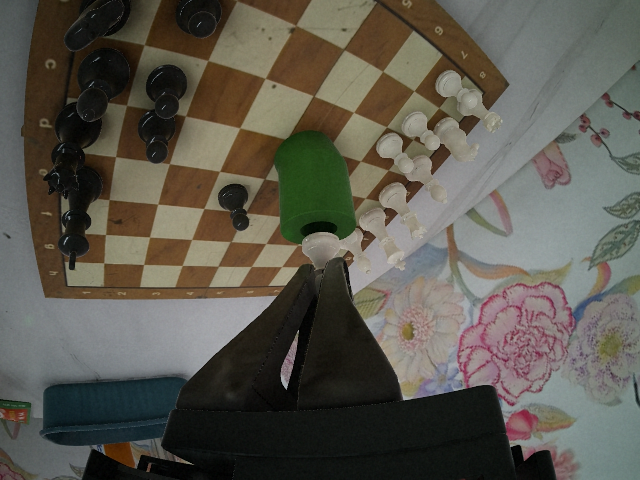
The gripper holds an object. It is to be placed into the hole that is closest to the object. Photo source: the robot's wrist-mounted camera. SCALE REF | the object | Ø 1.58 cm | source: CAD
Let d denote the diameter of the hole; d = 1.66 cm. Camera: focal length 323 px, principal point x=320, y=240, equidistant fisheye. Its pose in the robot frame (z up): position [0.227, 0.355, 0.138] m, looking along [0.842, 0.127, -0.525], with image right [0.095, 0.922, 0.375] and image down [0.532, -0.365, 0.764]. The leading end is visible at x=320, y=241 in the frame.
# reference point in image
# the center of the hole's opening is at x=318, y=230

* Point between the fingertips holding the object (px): x=324, y=271
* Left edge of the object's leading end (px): x=301, y=242
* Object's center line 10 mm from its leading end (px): x=322, y=262
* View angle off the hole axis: 64 deg
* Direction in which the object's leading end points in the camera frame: [-0.07, -0.86, 0.50]
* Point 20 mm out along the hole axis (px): x=323, y=273
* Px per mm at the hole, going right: 2.3
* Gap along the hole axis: 0.73 cm
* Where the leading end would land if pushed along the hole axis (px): x=319, y=225
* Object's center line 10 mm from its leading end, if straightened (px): x=322, y=263

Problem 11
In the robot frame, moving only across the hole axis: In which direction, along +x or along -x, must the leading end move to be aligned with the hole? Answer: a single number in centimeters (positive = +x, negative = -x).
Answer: 0.41

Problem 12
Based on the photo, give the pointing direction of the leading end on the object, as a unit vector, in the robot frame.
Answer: [-0.04, 0.31, -0.95]

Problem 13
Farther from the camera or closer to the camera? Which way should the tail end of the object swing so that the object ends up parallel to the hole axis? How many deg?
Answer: Farther, 6 deg

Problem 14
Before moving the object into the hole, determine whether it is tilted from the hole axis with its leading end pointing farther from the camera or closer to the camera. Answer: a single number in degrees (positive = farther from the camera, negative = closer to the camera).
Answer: 6

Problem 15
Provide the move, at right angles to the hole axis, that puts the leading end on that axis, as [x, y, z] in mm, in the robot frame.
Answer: [4.1, -0.3, -0.7]

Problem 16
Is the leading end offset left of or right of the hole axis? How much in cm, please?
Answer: Right, 0.03 cm

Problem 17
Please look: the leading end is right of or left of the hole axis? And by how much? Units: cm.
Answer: Right, 0.03 cm

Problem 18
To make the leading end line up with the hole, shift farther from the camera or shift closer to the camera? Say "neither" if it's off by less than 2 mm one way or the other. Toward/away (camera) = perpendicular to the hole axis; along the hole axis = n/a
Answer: Farther

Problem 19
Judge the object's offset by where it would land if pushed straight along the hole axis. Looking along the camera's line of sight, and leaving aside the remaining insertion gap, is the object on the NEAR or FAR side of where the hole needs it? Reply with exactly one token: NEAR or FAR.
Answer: NEAR

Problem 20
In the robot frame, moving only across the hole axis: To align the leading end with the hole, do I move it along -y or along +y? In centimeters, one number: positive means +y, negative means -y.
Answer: -0.03
